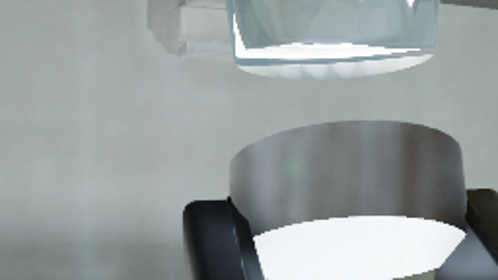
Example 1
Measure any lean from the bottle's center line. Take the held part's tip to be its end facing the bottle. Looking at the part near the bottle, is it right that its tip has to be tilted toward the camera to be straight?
Yes
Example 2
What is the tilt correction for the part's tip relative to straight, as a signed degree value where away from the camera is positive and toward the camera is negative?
-11°
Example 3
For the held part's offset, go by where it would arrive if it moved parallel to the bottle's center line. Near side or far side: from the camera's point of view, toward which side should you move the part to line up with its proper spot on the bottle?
Near side
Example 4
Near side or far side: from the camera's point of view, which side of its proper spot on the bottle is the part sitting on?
Far side
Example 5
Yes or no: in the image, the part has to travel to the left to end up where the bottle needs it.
Yes
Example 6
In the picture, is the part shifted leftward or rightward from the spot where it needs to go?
It's shifted rightward.
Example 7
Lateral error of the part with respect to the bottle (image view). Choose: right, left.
Right
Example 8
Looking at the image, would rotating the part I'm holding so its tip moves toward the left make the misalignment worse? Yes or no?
Yes
